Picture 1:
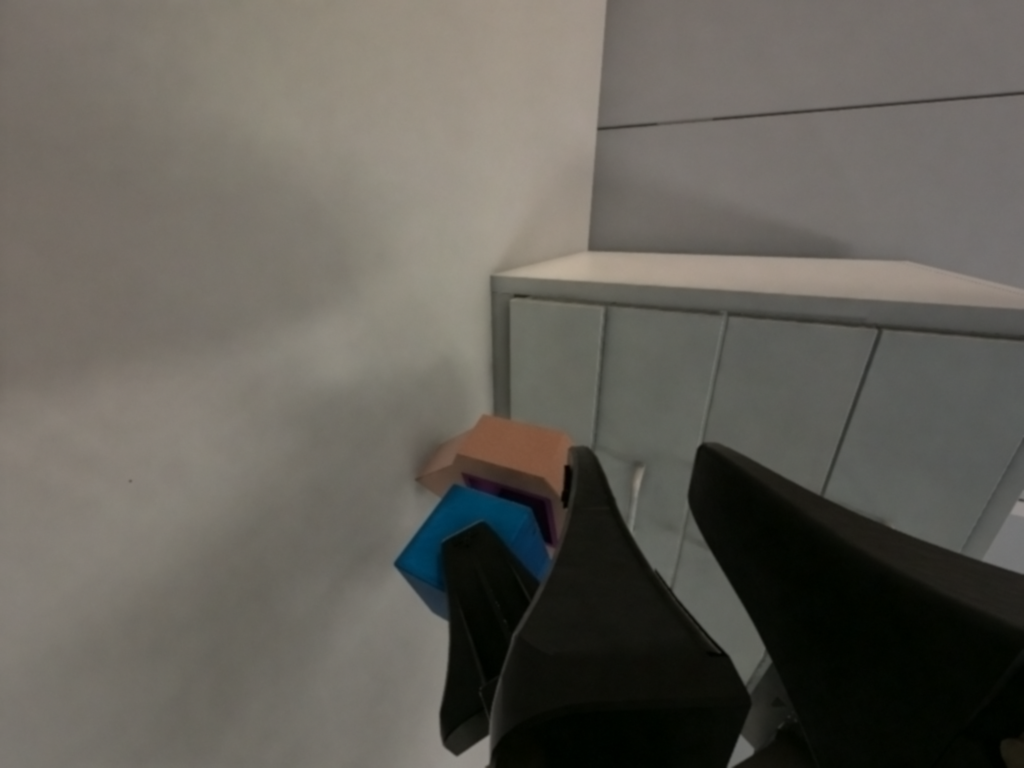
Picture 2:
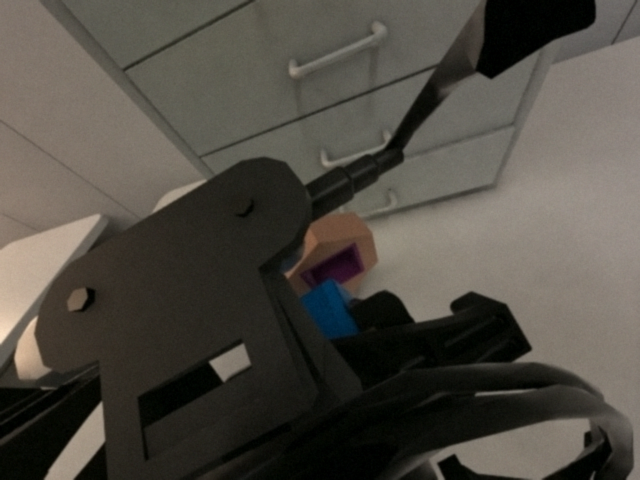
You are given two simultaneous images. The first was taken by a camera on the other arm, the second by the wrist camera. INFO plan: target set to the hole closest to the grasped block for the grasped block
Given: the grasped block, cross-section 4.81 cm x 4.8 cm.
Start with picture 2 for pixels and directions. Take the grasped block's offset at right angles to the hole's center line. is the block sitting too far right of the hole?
no

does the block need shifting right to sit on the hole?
yes

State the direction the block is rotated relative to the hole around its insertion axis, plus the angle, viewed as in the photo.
counterclockwise, 8°

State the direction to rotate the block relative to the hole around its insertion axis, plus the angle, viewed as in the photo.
clockwise, 8°

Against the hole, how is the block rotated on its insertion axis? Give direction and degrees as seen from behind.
Anticlockwise 8°

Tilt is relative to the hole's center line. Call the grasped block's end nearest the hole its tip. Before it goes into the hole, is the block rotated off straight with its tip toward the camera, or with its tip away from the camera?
It's rotated with its tip toward the camera.
